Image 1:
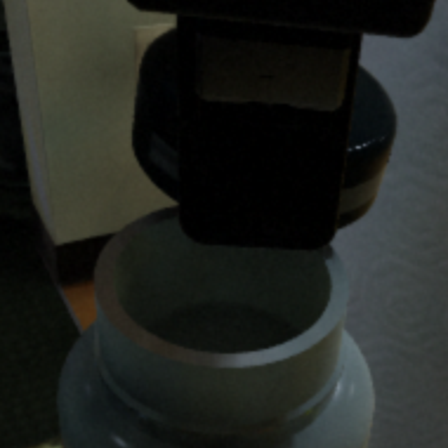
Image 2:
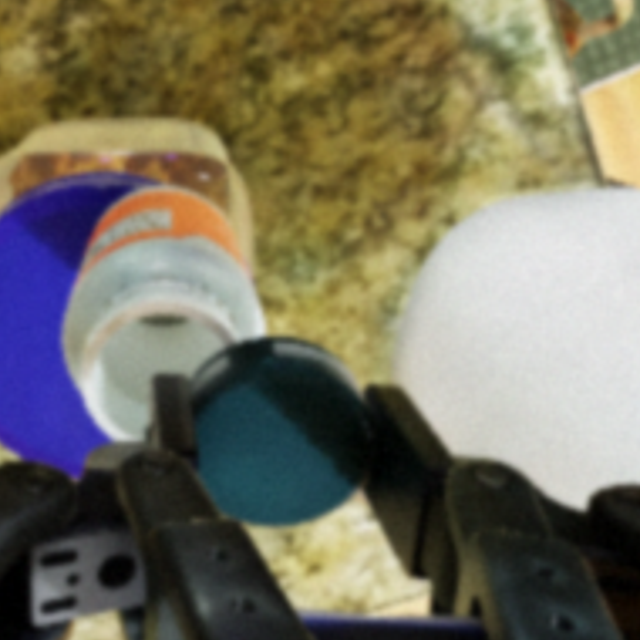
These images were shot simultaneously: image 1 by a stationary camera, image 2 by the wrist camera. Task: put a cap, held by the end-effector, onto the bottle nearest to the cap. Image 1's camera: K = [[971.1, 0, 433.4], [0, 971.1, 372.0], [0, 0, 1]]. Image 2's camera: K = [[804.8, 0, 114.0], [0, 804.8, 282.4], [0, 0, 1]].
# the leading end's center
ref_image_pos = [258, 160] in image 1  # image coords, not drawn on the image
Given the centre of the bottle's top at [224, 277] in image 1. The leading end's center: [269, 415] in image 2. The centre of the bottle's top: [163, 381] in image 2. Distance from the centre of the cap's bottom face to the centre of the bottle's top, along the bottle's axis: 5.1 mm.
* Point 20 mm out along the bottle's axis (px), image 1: [228, 161]
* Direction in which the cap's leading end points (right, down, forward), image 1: [-0.30, 0.69, 0.66]
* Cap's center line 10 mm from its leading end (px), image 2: [276, 443]
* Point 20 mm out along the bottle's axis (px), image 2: [163, 423]
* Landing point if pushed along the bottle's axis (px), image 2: [266, 404]
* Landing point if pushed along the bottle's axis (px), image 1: [257, 186]
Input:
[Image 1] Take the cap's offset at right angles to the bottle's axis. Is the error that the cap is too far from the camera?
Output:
Yes
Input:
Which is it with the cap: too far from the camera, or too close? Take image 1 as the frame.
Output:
Too far from the camera, 23 mm.
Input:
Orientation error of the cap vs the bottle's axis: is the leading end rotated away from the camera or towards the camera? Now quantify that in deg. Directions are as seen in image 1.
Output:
Towards, 2°
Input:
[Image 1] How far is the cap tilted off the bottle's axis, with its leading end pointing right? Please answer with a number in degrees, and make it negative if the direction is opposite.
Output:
-8
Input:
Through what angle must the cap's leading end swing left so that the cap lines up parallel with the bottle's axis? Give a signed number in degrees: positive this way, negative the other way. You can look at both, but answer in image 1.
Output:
-8
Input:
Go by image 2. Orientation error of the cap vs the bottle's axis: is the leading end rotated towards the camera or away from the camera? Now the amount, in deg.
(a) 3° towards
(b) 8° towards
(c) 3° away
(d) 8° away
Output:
b
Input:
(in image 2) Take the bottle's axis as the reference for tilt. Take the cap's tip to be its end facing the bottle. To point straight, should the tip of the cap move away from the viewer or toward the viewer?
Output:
away
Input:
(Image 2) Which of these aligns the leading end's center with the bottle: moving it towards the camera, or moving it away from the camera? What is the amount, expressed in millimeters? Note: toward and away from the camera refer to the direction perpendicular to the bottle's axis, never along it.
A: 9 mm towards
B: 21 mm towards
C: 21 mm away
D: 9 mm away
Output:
A
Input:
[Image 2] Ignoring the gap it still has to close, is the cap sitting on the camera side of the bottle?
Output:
No
